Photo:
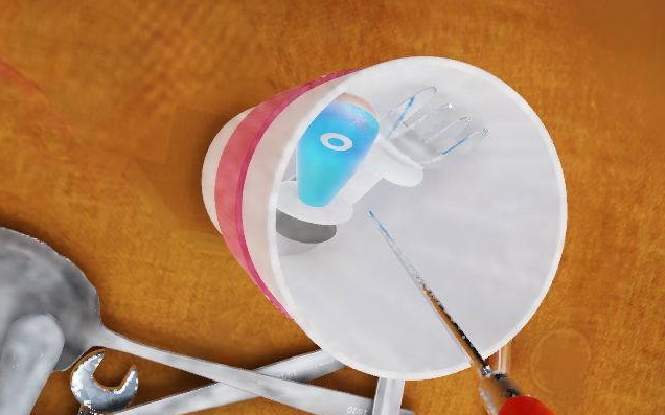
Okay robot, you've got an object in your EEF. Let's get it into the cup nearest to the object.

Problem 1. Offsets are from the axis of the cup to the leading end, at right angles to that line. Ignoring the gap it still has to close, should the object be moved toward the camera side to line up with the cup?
No
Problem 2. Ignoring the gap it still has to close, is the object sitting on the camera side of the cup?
Yes
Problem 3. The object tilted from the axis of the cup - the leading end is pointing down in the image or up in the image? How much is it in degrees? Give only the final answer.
Up, 10°
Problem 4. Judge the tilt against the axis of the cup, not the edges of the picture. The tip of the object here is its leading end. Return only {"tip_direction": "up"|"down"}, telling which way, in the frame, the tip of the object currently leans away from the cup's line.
{"tip_direction": "up"}
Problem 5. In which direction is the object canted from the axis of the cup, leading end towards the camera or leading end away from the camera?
Away
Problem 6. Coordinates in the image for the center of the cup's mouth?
[425, 222]
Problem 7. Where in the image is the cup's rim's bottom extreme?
[385, 370]
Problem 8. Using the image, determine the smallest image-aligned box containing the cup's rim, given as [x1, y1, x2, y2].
[275, 65, 560, 372]
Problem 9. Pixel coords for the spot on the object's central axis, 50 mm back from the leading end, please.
[411, 271]
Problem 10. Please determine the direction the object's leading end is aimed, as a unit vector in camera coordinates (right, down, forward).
[-0.14, -0.25, 0.96]
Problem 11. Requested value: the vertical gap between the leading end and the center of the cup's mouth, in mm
2.7 mm
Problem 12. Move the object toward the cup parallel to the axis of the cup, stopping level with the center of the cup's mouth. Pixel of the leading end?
[369, 216]
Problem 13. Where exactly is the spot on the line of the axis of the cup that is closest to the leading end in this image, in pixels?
[429, 223]
